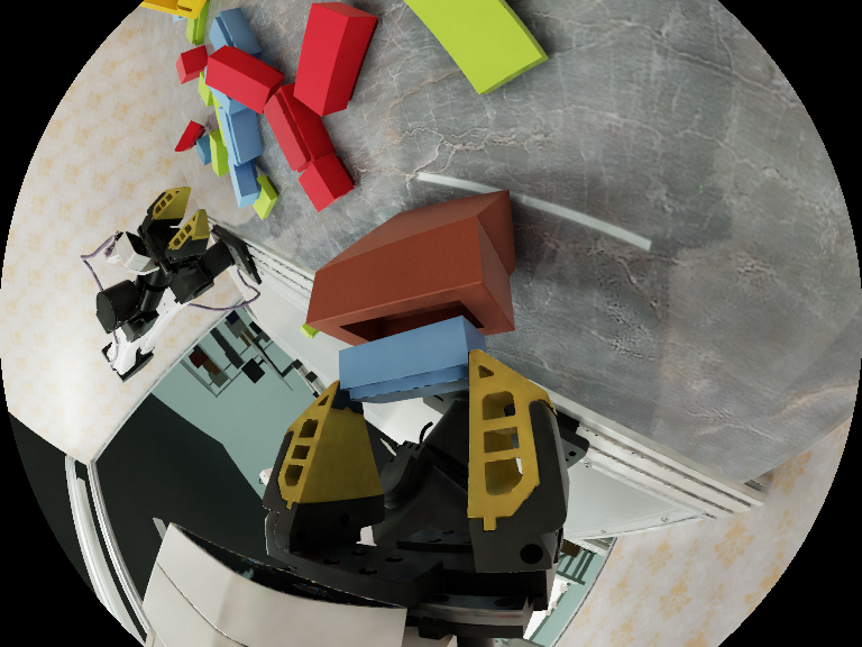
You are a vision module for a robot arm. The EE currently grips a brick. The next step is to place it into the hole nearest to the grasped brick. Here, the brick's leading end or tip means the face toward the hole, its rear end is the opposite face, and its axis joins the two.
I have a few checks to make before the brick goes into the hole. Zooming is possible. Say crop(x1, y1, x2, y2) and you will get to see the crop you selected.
crop(260, 180, 510, 430)
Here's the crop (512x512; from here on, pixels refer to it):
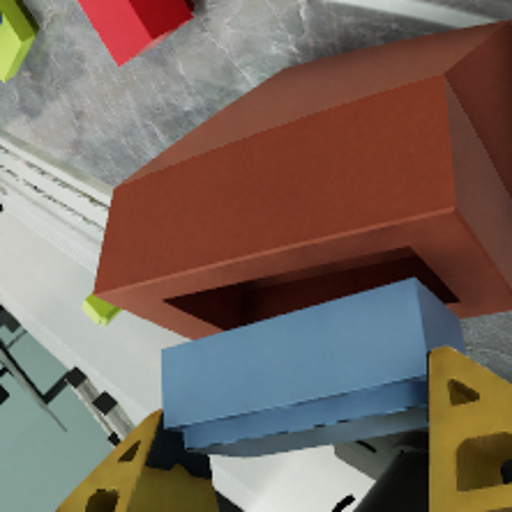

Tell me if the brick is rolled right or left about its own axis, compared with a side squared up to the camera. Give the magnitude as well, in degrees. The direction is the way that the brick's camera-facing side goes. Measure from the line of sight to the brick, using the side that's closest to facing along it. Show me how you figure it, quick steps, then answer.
Across its leading end, its midline runs from (201, 362) to (439, 299)
Square to the camera, that would run from (173, 347) to (444, 320)
So it's rolled about 27° left
Answer: left, 27 degrees

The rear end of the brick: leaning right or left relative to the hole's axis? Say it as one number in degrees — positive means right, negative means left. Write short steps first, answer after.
Leading end at (309, 334)
20 mm back along its center line: (318, 419)
If it were straight, that would be at (306, 419)
The difference has a component of 11.5 px right
At about 4.52 px/mm, that's 11.5 / 4.52 = 2.5 mm
Its rear end leans asin(2.5 / 20) = 7° that way, so its leading end points left
Answer: +7
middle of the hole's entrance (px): (307, 301)
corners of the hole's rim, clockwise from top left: (160, 300), (409, 245), (461, 301), (239, 338)
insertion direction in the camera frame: [0.01, -0.92, 0.38]
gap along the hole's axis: 8.2 mm
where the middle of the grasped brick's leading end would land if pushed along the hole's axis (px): (310, 301)
